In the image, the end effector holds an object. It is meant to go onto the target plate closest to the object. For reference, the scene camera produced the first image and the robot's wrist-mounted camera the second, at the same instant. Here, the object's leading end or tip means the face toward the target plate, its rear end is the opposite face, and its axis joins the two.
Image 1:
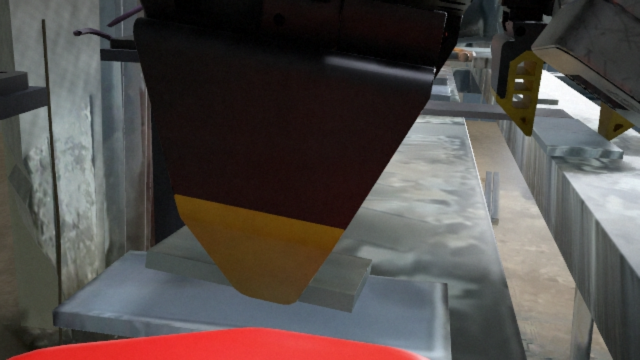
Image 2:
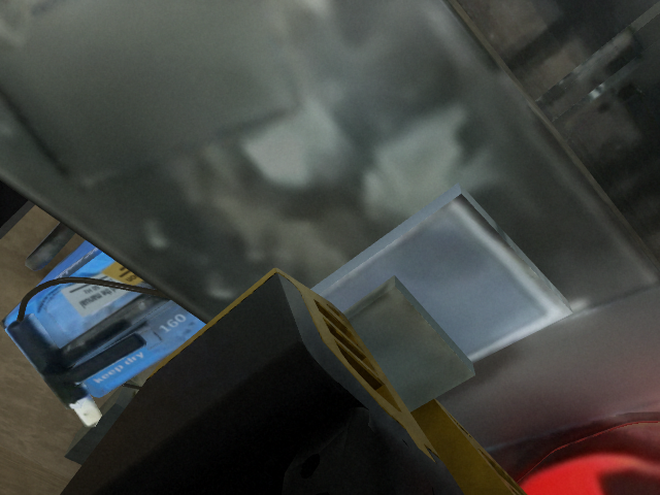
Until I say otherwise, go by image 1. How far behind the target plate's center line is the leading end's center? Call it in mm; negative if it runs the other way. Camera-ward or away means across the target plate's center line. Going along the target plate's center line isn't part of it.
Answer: +0.5
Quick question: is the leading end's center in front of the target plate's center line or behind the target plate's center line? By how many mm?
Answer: 0.5 mm behind
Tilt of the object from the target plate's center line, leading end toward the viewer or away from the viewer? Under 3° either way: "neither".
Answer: Toward
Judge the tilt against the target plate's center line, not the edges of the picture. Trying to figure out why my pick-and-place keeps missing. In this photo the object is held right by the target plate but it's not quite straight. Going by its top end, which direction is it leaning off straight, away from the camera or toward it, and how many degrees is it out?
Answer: Away from the camera, 5°
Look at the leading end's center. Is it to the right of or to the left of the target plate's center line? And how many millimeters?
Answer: 0.6 mm left
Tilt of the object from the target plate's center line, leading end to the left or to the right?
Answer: Left
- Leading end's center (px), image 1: (263, 272)
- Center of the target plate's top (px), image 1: (264, 295)
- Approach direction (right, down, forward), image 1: [-0.04, 0.96, 0.28]
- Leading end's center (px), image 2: (348, 376)
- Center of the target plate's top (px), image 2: (352, 356)
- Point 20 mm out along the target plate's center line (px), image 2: (349, 421)
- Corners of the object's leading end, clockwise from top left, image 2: (229, 393), (394, 274), (477, 358), (311, 458)
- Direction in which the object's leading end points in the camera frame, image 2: [0.07, -0.47, 0.88]
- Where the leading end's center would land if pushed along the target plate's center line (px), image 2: (349, 356)
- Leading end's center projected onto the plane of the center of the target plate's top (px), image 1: (262, 294)
